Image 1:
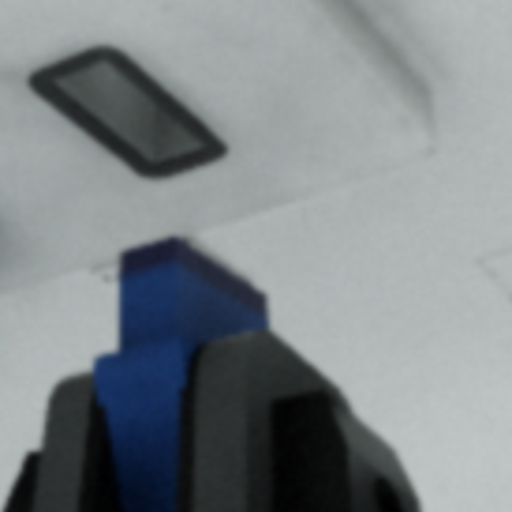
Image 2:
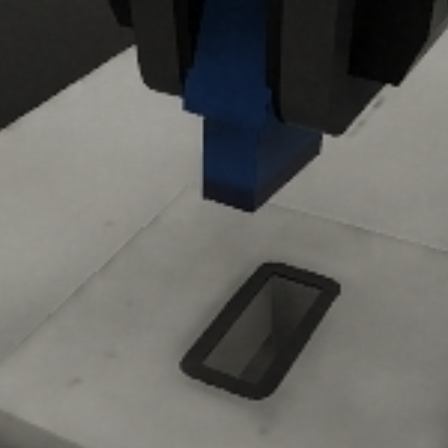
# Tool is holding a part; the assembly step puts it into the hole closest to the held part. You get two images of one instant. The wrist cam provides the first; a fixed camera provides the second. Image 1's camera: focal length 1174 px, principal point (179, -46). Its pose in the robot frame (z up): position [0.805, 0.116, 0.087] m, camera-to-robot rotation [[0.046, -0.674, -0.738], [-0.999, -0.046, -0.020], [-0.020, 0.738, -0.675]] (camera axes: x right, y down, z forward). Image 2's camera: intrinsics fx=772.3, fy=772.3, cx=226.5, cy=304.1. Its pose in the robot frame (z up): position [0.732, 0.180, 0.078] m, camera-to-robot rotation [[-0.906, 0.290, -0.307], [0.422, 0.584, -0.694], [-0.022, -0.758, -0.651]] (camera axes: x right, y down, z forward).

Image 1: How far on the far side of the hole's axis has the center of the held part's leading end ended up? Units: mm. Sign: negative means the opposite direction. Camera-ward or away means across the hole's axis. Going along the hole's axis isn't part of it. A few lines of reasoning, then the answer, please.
Image 1: leading end at (196, 274), hole at (131, 117)
Image 2: leading end at (264, 174), hole at (264, 323)
Let g be the gap along the axis, d the offset away from image 1's camera, and s the offset to the right in image 1
s ≈ 7.3 mm
In image 1 it looks 15.2 mm out along the axis: 0.82 g + 0.57 d - 0.02 s = 15.2
In image 2 it looks -0.3 mm across the axis (right is positive): 0.88 d - 0.48 s = -0.3
Solving: g = 16.2 mm, d = 3.6 mm
Answer: 3.6
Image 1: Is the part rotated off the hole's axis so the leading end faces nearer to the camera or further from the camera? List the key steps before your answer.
Leading end at (196, 274)
10 mm back along its center line: (198, 375)
If it were straight, that would be at (195, 372)
The difference has a component of 3.5 px further from the camera
At about 4.39 px/mm, that's 3.5 / 4.39 = 0.8 mm
Its rear end leans asin(0.8 / 10) = 5° that way, so its leading end points nearer to the camera
Answer: nearer
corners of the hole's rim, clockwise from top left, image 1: (47, 82), (106, 59), (209, 149), (153, 169)
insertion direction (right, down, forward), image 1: [0.02, -0.74, 0.67]
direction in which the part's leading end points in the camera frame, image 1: [-0.01, -0.79, 0.61]
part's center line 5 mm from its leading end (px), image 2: (267, 133)
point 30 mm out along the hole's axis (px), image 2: (268, 92)
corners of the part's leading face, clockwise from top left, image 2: (201, 197), (274, 140), (321, 152), (252, 214)
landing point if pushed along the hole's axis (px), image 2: (263, 281)
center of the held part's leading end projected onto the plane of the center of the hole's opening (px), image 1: (198, 139)
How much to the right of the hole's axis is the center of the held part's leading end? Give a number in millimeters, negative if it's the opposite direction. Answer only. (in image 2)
-0.3
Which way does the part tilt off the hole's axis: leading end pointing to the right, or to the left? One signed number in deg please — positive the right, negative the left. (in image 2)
-3
